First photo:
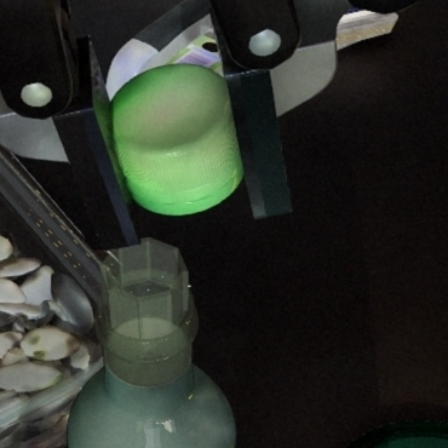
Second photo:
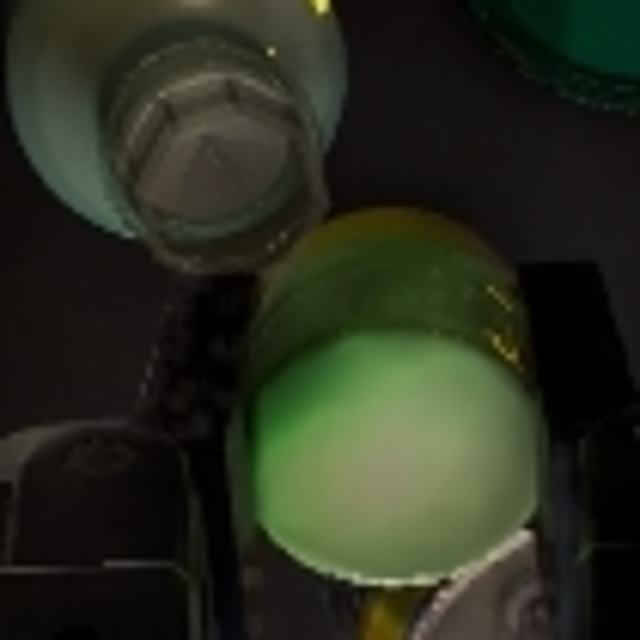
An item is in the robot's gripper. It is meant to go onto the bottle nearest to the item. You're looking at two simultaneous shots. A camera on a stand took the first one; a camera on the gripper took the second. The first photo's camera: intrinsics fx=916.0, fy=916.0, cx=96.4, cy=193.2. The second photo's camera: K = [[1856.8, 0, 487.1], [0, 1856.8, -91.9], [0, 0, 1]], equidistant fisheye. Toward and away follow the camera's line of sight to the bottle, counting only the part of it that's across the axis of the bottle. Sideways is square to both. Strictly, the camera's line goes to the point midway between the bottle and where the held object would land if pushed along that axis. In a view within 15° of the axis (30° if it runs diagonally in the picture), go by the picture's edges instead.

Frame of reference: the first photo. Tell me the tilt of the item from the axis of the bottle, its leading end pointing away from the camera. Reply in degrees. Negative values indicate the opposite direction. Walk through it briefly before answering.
Leading end at [184, 167]
10 mm back along its center line: [175, 133]
If it were straight, that would be at [184, 129]
The difference has a component of 3.6 px toward the camera
At about 3.2 px/mm, that's 3.6 / 3.2 = 1.1 mm
Its rear end leans asin(1.1 / 10) = 6° that way, so its leading end points away from the camera
Answer: 6
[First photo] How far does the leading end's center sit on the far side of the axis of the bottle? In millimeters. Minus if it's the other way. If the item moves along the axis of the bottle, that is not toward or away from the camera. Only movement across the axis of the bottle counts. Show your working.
The first photo: leading end at [184, 167], bottle at [143, 268]
The second photo: leading end at [389, 363], bottle at [232, 197]
Let g be the gap along the axis, d the offset away from the first photo's camera, and s the offset to the right in the first photo
s ≈ 9.4 mm
In the first photo it looks 20.0 mm out along the axis: 0.68 g + 0.73 d - 0.02 s = 20.0
In the second photo it looks 19.0 mm out along the axis: 0.28 g - 0.88 d + 0.38 s = 19.0
Solving: g = 36.2 mm, d = -6.0 mm
Answer: -6.0
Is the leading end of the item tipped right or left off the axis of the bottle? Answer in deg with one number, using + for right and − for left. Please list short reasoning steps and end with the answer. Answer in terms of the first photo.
Leading end at [184, 167]
10 mm back along its center line: [175, 133]
If it were straight, that would be at [184, 129]
The difference has a component of 9.2 px left
At about 5.14 px/mm, that's 9.2 / 5.14 = 1.8 mm
Its rear end leans asin(1.8 / 10) = 10° that way, so its leading end points right
Answer: 10
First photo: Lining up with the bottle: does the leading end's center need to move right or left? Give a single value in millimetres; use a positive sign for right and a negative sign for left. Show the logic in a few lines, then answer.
Leading end at [184, 167], bottle at [143, 268]
Gap along the axis ≈ 36.3 mm
Pushed straight on, it lands at [184, 287]
Its miss has a component of 40.6 px right
Scale that way ≈ 4.32 px/mm
Offset = 40.6 / 4.32 = 9.4 mm
Answer: -9.4
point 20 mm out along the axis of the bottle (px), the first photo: [140, 206]
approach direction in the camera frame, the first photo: [0.07, 0.74, 0.67]
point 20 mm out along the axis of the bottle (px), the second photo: [256, 250]
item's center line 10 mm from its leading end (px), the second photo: [391, 416]
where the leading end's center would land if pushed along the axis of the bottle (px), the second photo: [321, 249]
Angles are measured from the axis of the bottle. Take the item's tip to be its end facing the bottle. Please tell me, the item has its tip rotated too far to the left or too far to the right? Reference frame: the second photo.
Too far to the right.
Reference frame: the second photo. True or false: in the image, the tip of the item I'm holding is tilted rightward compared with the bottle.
True
